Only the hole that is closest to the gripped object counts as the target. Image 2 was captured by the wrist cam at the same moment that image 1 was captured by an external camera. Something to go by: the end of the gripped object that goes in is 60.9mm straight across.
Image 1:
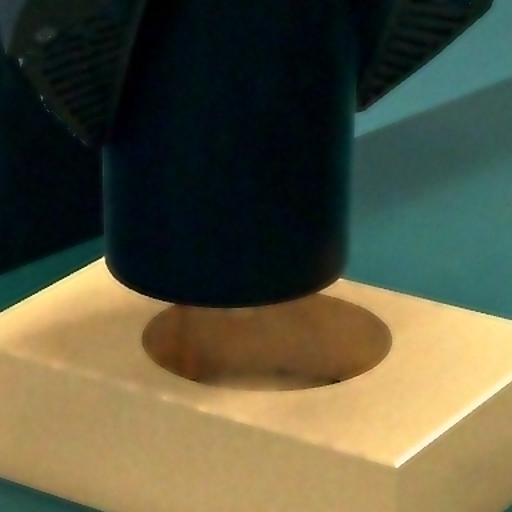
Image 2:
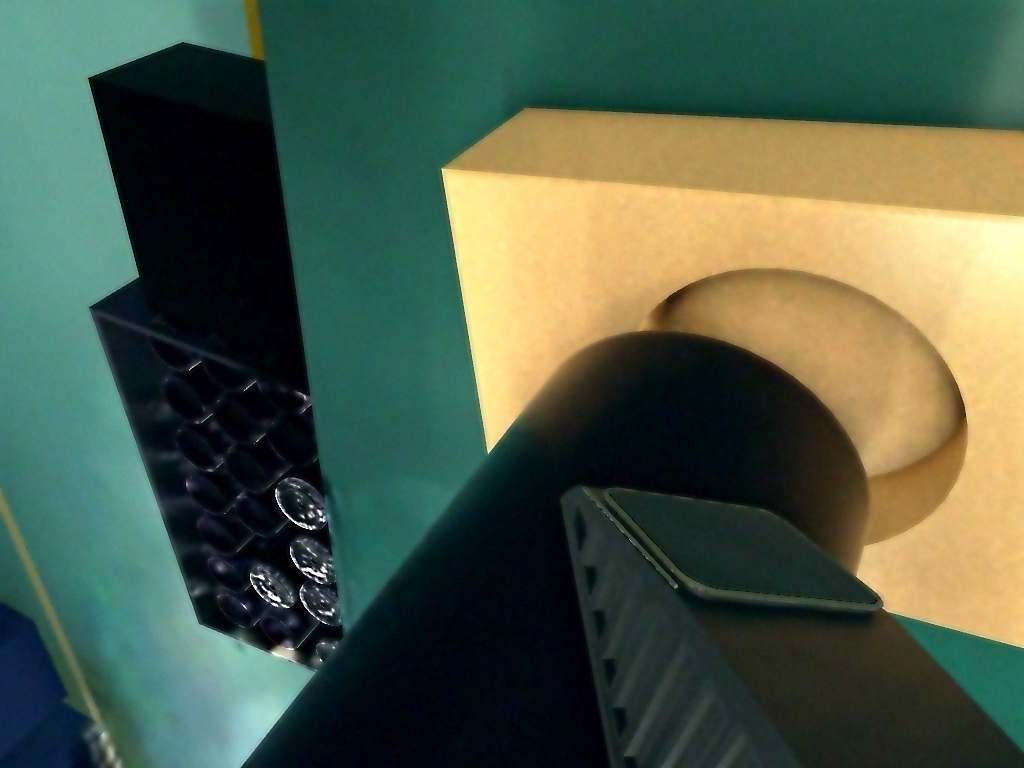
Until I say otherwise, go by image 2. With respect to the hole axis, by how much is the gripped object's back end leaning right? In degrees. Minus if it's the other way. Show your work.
Leading end at [689, 476]
50 mm back along its center line: [575, 699]
If it were straight, that would be at [573, 696]
The difference has a component of 2.8 px right
At about 7.41 px/mm, that's 2.8 / 7.41 = 0.4 mm
Its back end leans asin(0.4 / 50) = 0° that way
=> 0

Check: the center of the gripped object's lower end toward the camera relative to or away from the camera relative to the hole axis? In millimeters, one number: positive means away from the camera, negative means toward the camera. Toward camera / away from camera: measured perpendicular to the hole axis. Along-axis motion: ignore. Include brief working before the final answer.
Image 2: leading end at [689, 476], hole at [780, 420]
Image 1: leading end at [226, 259], hole at [266, 337]
Let g be the gap along the axis, d the offset away from image 2's camera, and s the offset to the right in image 2
s ≈ -9.9 mm
In image 2 it looks 15.4 mm out along the axis: 0.62 g + 0.79 d + 0.04 s = 15.4
In image 1 it looks 19.4 mm out along the axis: 0.91 g - 0.26 d - 0.32 s = 19.4
Solving: g = 19.2 mm, d = 4.9 mm
=> +4.9
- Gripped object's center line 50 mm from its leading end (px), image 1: [228, 64]
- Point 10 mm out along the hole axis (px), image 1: [266, 300]
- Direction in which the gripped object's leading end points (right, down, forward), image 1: [0.03, 0.87, 0.48]
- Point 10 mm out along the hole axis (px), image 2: [766, 452]
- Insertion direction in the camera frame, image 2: [0.46, -0.54, 0.71]
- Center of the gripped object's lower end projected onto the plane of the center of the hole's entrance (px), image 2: [722, 415]
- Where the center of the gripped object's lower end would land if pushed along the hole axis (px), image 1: [226, 329]
